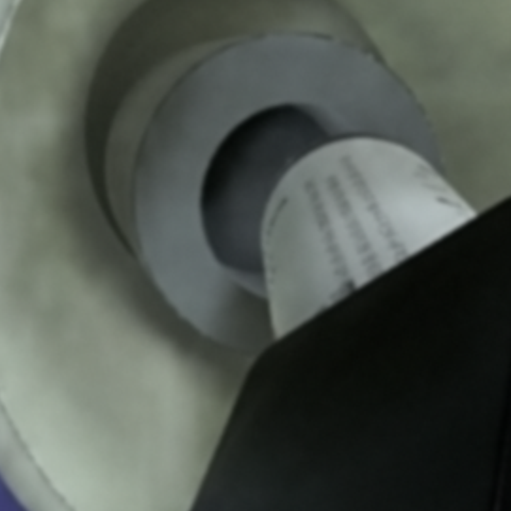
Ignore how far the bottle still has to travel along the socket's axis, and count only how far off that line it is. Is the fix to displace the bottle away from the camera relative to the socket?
No
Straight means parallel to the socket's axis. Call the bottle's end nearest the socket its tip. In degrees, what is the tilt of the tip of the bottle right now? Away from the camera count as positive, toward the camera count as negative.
+7°
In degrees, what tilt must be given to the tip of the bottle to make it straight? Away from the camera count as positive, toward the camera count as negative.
-7°
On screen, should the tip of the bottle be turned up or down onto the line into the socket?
down
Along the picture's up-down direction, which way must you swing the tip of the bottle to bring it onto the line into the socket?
Downward
